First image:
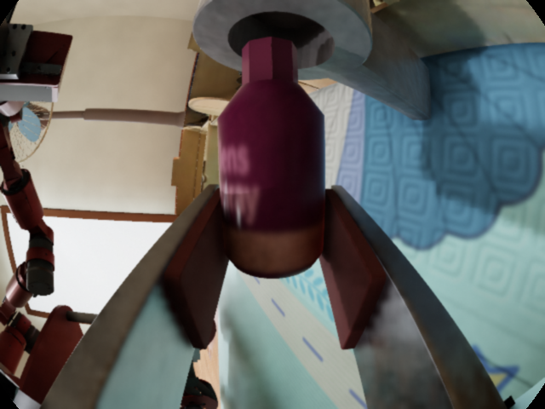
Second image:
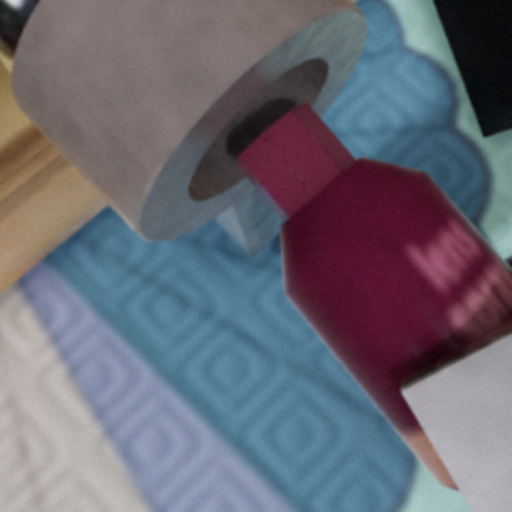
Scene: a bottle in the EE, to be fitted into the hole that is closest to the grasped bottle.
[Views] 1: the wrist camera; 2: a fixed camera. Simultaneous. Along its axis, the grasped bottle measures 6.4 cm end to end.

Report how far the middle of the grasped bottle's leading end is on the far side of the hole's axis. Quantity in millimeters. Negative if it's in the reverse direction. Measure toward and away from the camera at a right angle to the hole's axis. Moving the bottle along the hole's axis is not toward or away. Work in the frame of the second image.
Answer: -3.4
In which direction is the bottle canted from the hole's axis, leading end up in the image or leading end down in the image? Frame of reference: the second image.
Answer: Up
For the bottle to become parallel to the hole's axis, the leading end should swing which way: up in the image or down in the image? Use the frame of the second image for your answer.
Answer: Down
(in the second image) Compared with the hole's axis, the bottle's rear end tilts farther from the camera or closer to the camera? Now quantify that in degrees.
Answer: Farther, 9.0 deg
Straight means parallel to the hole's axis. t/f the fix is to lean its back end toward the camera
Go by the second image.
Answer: true
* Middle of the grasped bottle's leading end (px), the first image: [269, 48]
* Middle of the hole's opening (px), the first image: [280, 45]
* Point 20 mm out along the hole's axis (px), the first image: [273, 103]
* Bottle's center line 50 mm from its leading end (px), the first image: [273, 213]
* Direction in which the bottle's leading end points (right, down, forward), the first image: [-0.02, -0.97, -0.25]
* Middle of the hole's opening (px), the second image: [261, 131]
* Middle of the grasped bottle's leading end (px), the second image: [270, 133]
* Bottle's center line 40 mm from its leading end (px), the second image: [427, 316]
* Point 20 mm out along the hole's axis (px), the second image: [343, 210]
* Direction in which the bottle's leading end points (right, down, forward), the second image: [-0.65, -0.76, 0.07]
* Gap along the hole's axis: 2.4 mm
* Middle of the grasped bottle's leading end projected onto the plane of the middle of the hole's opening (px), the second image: [261, 123]
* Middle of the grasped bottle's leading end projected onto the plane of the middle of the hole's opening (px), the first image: [270, 42]
